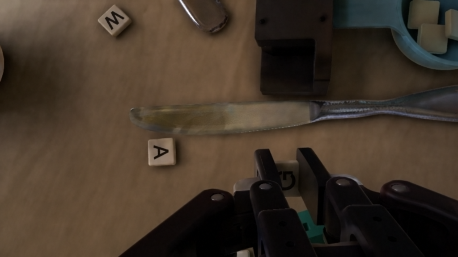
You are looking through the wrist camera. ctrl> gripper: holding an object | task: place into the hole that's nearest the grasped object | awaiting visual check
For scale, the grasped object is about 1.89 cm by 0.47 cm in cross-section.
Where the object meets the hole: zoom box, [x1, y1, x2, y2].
[240, 127, 370, 257]
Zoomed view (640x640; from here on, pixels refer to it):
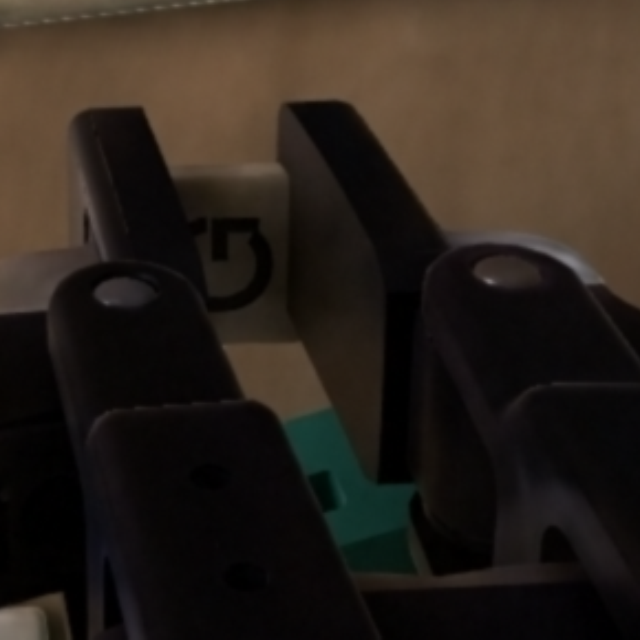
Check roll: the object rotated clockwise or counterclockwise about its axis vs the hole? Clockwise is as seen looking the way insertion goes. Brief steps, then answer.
Across its leading end, its midline runs from x=126, y=340 to x=306, y=336
Matched to the hole, that would run from x=127, y=345 to x=304, y=331
So it's rolled about 8° clockwise
=> Clockwise
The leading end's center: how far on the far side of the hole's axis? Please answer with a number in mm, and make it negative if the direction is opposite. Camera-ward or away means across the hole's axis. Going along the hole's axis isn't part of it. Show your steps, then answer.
Leading end at x=216, y=338, hole at x=247, y=514
Gap along the axis ≈ 22.3 mm
Pushed straight in, it lands at x=265, y=511
Its miss has a component of 2.1 px towards the camera
Scale that way ≈ 5.7 px/mm
Offset = 2.1 / 5.7 = 0.4 mm
=> -0.4
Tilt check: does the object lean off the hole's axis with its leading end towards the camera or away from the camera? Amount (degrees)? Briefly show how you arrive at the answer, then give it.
If it were straight, the object would be seen about 59° from end-on
It's seen about 64° from end-on
Its rear end leans 64 - 59 = 5° away from the camera, so its leading end points towards the camera
=> Towards, 5 deg
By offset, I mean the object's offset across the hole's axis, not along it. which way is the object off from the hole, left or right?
right
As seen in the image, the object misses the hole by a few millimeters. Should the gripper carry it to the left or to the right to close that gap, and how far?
To the left, 2.0 mm
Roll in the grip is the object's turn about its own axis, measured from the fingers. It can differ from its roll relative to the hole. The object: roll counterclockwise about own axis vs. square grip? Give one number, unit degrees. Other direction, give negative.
-6
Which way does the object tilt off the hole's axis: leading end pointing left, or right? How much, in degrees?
Left, 13 deg
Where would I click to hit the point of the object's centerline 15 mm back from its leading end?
x=213, y=205
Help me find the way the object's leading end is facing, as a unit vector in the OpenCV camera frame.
[0.06, 0.97, 0.24]
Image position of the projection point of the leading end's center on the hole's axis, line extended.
x=197, y=341
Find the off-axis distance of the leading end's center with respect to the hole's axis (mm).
2.0 mm
